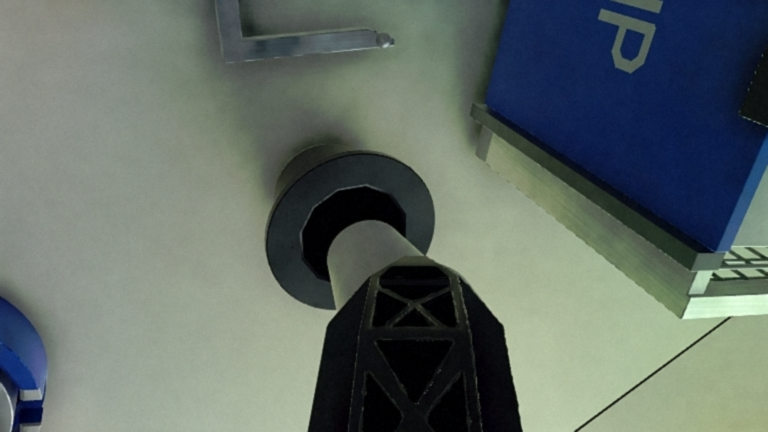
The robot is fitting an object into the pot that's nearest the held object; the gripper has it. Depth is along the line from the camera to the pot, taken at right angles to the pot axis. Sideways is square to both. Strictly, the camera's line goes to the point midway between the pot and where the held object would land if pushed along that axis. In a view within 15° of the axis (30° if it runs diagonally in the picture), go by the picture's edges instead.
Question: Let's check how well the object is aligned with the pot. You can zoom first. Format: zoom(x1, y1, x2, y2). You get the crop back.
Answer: zoom(250, 140, 460, 350)
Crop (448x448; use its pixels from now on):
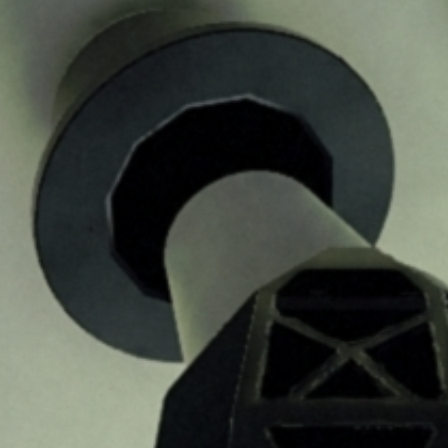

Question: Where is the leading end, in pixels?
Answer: [245, 244]

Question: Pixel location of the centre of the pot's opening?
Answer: [222, 205]

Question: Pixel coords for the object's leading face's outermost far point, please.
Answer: [282, 301]

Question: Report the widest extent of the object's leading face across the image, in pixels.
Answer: 170 px

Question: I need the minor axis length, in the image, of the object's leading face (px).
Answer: 139 px

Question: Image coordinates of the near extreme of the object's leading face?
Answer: [206, 183]

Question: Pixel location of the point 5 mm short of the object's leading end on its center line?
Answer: [257, 265]

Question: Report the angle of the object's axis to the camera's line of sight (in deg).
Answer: 34°

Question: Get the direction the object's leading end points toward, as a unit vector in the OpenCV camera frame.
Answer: [-0.30, -0.44, 0.84]

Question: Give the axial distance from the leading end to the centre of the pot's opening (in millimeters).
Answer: 17.4 mm

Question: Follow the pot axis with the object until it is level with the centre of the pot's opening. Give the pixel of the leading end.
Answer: [203, 179]

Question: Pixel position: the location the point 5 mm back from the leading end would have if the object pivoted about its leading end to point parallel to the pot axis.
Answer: [259, 265]

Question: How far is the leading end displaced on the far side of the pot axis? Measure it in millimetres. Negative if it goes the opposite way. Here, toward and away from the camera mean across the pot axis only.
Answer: -5.2

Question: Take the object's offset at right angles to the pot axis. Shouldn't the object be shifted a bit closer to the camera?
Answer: No

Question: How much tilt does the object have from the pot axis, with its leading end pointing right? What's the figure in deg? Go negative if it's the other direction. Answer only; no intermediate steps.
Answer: 2

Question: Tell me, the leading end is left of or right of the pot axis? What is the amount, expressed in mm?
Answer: left, 0.3 mm

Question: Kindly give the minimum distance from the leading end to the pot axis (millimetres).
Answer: 5.2 mm
